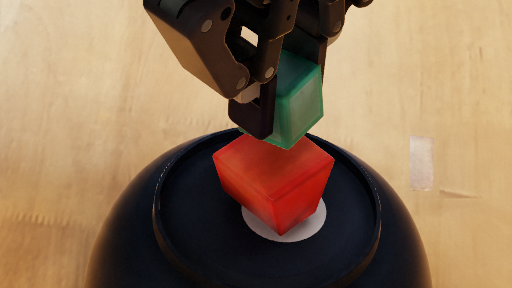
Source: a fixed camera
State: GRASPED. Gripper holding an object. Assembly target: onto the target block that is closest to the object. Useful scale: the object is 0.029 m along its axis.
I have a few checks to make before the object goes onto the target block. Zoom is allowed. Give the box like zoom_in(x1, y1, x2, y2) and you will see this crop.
zoom_in(140, 0, 390, 250)
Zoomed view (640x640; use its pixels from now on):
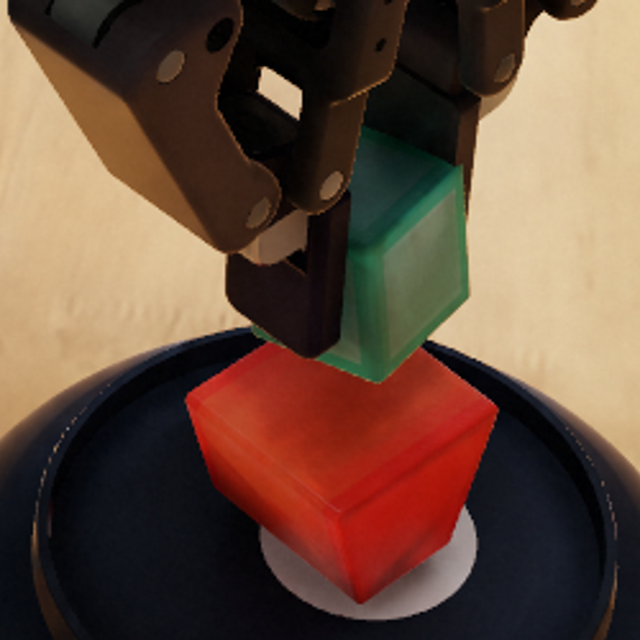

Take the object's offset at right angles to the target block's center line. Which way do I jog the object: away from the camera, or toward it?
toward

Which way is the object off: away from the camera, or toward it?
away
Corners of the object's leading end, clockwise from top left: [248, 336], [344, 248], [474, 297], [380, 388]
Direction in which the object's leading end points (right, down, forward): [0.08, 0.77, 0.63]
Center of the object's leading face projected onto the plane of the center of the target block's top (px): [355, 375]

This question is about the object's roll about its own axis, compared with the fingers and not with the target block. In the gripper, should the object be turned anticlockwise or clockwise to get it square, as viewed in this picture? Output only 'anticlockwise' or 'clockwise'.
clockwise

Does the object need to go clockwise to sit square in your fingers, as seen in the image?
Yes
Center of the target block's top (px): [342, 398]

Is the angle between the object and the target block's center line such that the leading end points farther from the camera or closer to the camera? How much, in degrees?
6 deg closer

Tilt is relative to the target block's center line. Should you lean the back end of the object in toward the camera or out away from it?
toward

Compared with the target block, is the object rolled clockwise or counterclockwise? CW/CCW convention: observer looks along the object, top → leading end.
Counterclockwise

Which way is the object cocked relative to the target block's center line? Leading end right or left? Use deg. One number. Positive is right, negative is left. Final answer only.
+9
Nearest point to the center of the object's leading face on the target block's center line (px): [349, 340]
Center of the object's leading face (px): [362, 316]
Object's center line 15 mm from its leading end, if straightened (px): [368, 254]
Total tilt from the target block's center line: 10 deg
